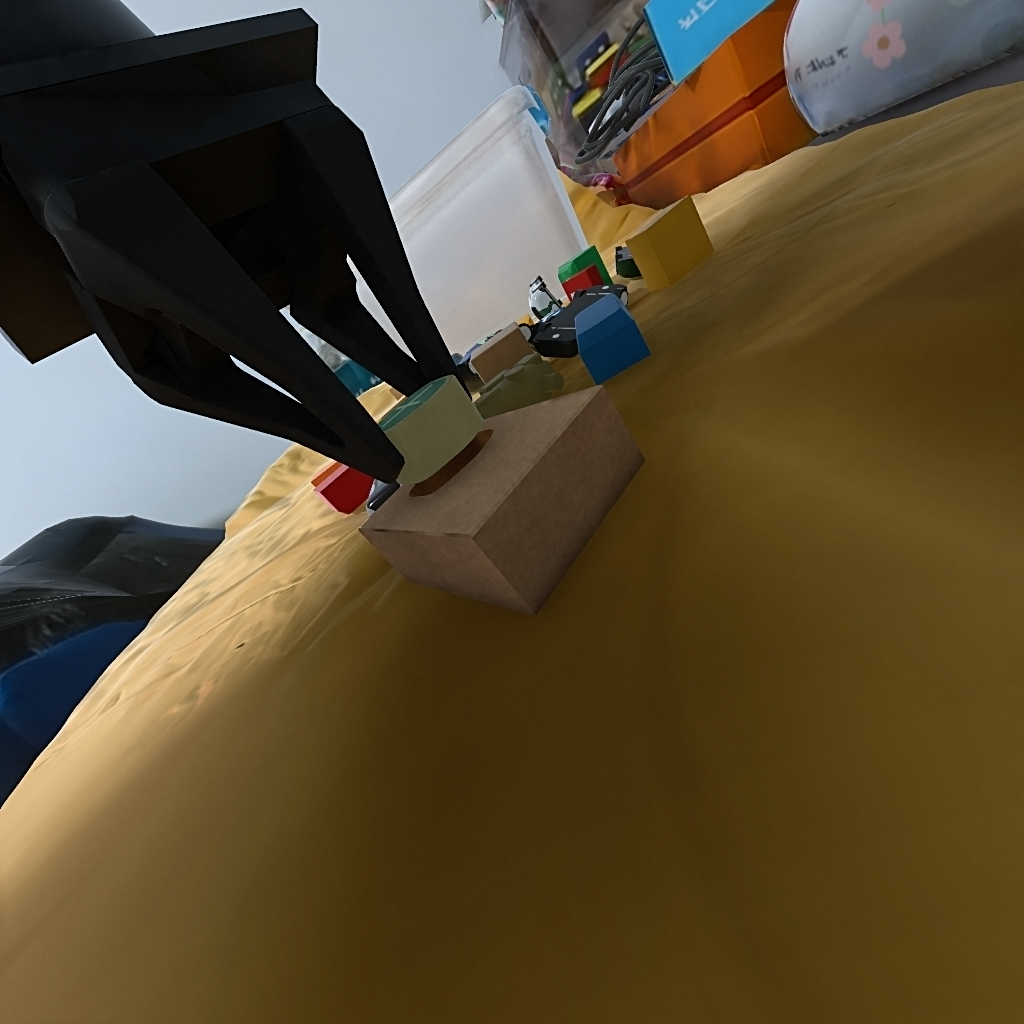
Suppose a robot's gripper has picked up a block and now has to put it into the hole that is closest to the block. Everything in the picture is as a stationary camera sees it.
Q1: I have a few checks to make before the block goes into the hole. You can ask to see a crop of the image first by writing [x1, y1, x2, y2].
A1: [380, 400, 530, 550]
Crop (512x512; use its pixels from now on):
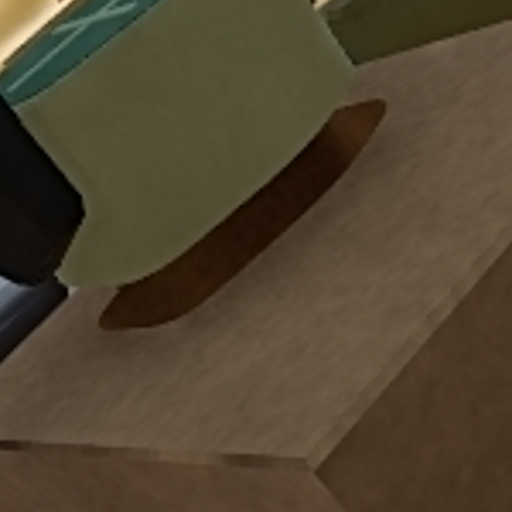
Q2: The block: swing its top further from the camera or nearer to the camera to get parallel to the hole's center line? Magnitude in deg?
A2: 2.7° further
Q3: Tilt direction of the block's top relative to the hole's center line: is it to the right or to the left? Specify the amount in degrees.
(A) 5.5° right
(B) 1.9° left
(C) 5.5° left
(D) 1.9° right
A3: D
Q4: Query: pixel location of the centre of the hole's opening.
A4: [244, 211]
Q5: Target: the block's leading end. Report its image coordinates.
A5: [210, 172]
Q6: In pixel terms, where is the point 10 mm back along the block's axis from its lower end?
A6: [141, 78]
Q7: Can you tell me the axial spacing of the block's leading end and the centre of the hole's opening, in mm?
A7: 4.8
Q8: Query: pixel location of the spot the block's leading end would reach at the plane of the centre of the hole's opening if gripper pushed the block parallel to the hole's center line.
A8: [244, 215]
